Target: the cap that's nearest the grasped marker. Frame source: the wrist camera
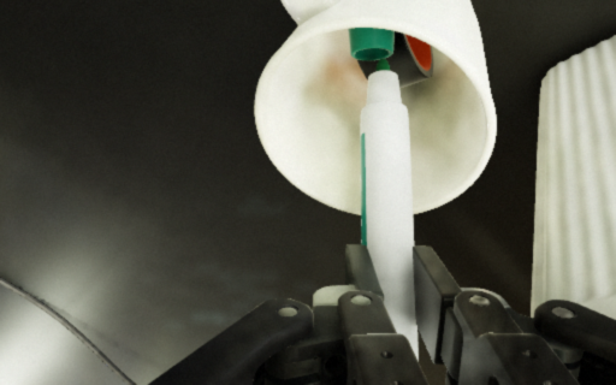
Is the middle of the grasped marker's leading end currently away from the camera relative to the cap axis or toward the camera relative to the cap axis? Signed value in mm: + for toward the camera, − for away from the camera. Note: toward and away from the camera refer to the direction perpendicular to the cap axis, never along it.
2.9
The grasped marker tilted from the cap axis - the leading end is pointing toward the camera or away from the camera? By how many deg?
away, 12°
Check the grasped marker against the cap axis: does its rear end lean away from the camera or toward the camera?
toward
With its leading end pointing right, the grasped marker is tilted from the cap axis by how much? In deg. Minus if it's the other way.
-1
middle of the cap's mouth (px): [371, 54]
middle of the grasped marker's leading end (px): [382, 60]
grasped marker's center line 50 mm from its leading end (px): [386, 185]
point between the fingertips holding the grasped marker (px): [386, 273]
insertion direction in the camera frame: [0.01, -1.00, 0.06]
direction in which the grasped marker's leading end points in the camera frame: [0.02, -0.96, 0.27]
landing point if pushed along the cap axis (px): [382, 51]
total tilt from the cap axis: 12°
